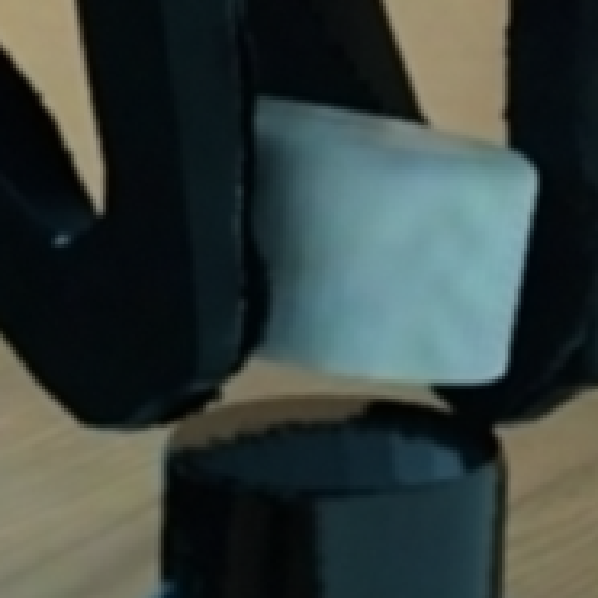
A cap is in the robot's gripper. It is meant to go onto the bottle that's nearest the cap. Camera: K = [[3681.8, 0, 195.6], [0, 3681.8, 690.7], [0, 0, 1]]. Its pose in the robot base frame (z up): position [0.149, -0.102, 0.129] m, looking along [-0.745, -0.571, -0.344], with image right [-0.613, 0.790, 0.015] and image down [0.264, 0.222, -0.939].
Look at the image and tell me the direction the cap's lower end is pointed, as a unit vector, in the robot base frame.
[0.18, -0.05, -0.98]
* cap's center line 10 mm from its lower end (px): (321, 200)
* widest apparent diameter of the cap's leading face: 419 px
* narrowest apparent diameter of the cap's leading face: 58 px
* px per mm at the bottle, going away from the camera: 3.9
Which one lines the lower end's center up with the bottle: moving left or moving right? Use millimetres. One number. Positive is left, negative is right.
-2.9
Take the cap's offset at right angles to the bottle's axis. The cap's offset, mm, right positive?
-2.9 mm
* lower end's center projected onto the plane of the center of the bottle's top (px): (295, 422)
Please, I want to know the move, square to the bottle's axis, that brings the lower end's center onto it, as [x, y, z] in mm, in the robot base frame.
[1.7, 4.8, 0.0]
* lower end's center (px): (297, 336)
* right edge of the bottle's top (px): (510, 443)
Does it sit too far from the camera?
Yes.
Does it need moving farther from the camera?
No.
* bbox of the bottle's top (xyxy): [161, 392, 508, 490]
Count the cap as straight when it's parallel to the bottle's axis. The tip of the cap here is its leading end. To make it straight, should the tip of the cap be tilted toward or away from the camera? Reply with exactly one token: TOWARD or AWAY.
AWAY
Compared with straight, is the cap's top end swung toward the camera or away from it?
The top end is swung away from the camera.
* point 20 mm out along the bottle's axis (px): (343, 164)
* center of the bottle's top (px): (335, 439)
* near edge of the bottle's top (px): (334, 490)
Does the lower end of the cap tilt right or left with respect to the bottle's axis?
left
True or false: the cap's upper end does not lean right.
false
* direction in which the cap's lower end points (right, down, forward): [-0.17, 0.96, 0.24]
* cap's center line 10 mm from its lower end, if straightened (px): (300, 200)
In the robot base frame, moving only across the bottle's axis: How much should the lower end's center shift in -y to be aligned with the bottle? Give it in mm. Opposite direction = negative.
-4.8
